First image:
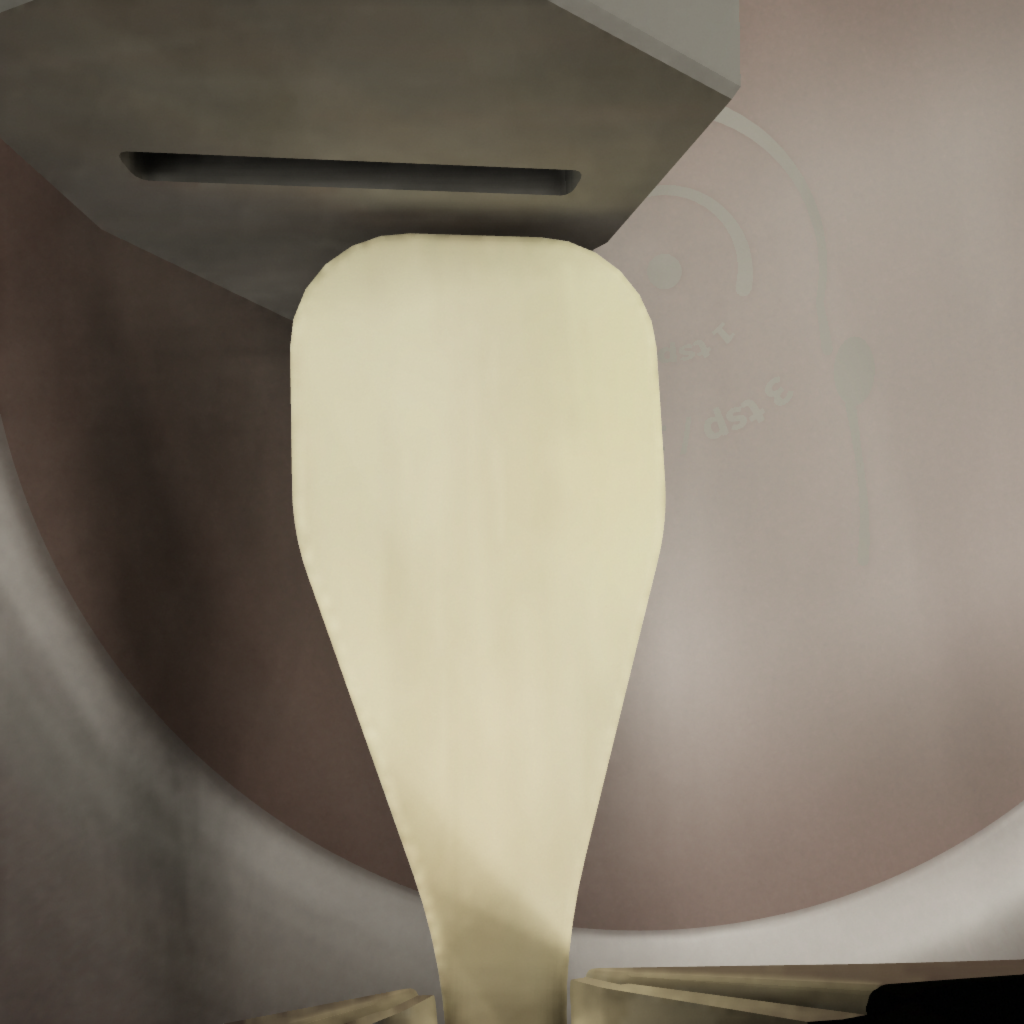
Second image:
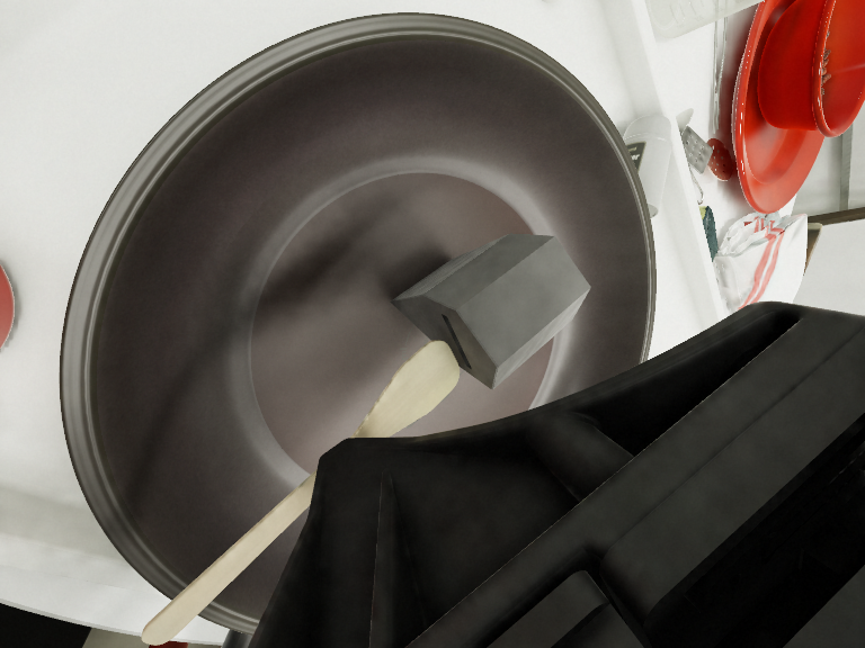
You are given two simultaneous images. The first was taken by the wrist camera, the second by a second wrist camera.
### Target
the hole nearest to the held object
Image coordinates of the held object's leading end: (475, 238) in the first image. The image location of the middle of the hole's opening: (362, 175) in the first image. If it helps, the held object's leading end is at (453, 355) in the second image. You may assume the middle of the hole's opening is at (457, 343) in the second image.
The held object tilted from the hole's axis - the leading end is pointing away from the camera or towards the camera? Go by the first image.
away

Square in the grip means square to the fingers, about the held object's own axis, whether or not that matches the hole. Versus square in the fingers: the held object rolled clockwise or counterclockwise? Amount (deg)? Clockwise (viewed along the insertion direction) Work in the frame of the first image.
clockwise, 6°

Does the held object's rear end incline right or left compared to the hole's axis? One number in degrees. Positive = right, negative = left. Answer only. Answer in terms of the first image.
0

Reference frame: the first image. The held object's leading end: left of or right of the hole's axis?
right

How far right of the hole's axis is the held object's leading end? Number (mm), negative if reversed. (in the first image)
8

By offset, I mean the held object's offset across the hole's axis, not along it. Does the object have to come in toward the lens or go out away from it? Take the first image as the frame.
in

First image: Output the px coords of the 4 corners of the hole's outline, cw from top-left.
(113, 150), (585, 170), (570, 195), (137, 180)

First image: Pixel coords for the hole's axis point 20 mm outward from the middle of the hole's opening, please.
(373, 466)

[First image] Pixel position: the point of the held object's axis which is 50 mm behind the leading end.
(501, 904)

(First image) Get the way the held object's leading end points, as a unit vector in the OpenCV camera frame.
[-0.04, -0.99, 0.10]

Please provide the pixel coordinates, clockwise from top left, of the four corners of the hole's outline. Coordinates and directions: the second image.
(440, 313), (446, 316), (472, 370), (466, 366)

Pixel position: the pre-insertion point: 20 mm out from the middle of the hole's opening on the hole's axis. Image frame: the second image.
(419, 372)

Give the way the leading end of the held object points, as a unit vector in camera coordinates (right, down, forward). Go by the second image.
[0.71, -0.60, 0.37]

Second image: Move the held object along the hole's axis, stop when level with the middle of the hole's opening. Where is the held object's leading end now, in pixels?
(456, 352)

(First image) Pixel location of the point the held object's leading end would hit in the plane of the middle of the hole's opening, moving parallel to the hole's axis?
(474, 210)
